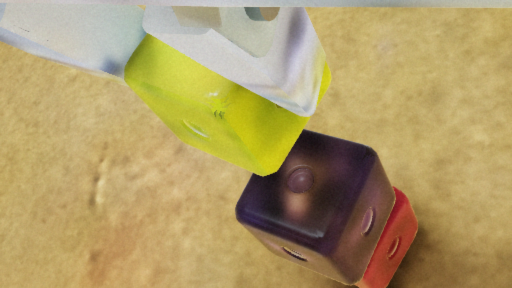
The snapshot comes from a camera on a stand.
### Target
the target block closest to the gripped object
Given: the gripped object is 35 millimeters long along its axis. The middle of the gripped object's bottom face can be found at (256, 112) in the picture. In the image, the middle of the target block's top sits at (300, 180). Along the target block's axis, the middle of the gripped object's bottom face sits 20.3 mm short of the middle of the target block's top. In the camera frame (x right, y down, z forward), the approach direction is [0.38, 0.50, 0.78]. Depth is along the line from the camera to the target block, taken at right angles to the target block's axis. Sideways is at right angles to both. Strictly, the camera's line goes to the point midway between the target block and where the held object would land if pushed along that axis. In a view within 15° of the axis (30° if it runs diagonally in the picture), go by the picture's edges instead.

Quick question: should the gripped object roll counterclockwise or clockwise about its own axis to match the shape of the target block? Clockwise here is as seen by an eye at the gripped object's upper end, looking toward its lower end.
Counterclockwise

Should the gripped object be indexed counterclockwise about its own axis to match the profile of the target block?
Yes

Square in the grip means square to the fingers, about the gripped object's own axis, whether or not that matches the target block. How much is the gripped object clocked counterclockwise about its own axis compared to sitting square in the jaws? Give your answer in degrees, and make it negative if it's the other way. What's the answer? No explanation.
-12.0

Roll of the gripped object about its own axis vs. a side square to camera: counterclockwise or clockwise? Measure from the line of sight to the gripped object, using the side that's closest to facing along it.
Counterclockwise

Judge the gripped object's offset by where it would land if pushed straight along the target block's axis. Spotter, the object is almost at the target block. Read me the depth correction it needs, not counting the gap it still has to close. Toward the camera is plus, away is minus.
+14.0 mm

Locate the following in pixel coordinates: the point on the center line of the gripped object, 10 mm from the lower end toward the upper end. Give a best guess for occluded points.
(243, 92)

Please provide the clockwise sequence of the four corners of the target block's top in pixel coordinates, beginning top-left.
(278, 120), (374, 145), (326, 250), (229, 212)

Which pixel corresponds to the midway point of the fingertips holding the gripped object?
(244, 79)

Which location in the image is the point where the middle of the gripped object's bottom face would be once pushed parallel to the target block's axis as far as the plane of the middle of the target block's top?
(281, 147)

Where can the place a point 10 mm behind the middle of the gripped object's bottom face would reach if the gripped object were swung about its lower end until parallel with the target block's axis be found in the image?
(242, 92)
